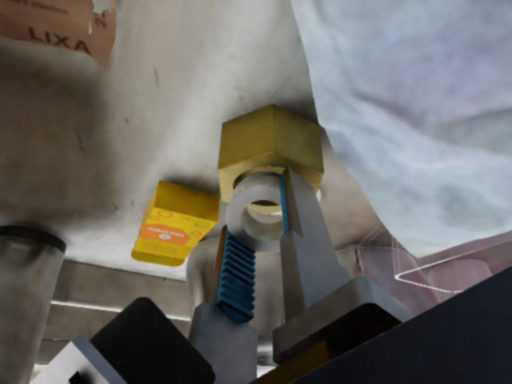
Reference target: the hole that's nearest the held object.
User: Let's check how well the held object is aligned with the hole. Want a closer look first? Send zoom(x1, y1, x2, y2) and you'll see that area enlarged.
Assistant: zoom(200, 140, 340, 280)
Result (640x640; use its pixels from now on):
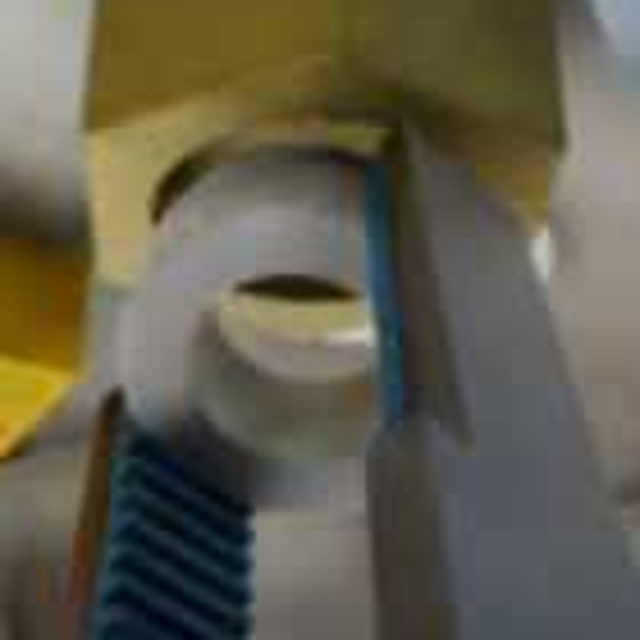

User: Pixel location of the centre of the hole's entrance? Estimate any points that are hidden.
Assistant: (316, 220)

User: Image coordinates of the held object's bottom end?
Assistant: (310, 295)

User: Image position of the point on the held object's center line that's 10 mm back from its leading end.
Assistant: (301, 342)

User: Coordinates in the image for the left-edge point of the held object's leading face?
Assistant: (146, 287)

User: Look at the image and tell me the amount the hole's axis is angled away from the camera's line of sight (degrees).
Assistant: 57

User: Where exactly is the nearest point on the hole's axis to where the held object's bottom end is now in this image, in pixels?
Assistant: (316, 294)

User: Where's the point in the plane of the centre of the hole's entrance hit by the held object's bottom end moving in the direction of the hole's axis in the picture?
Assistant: (310, 221)

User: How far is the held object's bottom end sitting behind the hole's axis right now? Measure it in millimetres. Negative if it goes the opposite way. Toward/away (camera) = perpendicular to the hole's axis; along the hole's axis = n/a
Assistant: 0

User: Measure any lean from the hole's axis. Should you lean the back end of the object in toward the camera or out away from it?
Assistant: away

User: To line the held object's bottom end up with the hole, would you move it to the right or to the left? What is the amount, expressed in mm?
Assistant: 1 mm right
